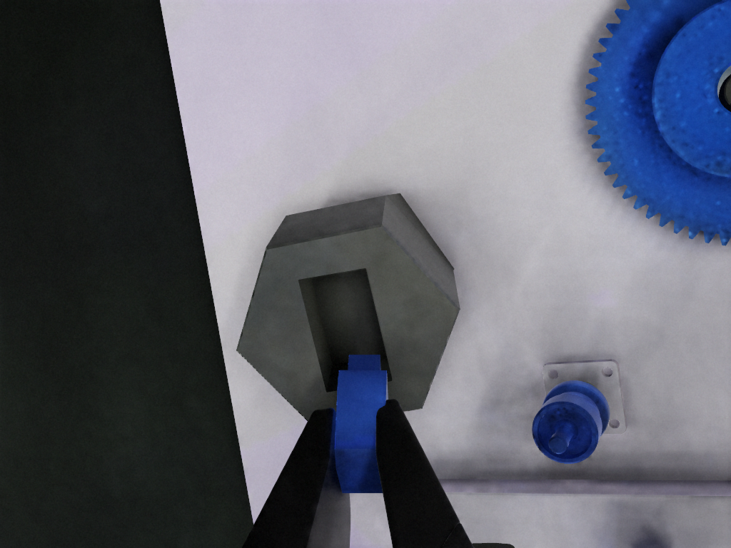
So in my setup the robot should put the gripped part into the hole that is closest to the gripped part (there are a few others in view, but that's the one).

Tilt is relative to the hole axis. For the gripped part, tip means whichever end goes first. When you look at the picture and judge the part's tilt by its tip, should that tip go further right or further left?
The tip should go further right.
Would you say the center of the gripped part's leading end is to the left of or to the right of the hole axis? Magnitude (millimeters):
Right, 6 mm
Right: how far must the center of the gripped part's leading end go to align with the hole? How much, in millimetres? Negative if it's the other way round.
-6
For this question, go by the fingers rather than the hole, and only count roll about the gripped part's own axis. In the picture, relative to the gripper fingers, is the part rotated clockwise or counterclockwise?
It's rotated clockwise.
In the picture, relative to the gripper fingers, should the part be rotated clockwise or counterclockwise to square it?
It should be rotated counterclockwise.
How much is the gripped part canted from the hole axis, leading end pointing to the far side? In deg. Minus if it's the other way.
-5.5
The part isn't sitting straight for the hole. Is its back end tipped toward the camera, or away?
Away
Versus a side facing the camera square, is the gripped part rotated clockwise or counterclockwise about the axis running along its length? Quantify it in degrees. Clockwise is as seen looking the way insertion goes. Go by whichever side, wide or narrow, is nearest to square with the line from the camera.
Counterclockwise, 5.7°
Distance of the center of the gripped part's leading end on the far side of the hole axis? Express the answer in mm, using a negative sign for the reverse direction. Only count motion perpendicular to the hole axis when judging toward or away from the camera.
+10
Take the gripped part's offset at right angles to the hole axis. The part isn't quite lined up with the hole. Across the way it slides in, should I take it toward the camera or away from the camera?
toward
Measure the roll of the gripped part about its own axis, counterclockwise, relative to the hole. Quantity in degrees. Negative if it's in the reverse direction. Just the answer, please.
-10.2
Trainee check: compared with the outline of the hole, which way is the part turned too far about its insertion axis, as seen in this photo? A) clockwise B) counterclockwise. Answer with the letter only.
A
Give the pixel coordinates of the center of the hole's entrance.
(346, 331)
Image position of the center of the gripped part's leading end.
(366, 393)
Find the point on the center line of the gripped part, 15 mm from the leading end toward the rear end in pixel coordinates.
(363, 434)
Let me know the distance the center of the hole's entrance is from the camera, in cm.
17.5 cm
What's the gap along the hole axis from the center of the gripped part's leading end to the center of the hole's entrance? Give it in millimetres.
9 mm
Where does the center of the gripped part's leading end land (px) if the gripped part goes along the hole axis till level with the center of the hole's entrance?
(368, 375)
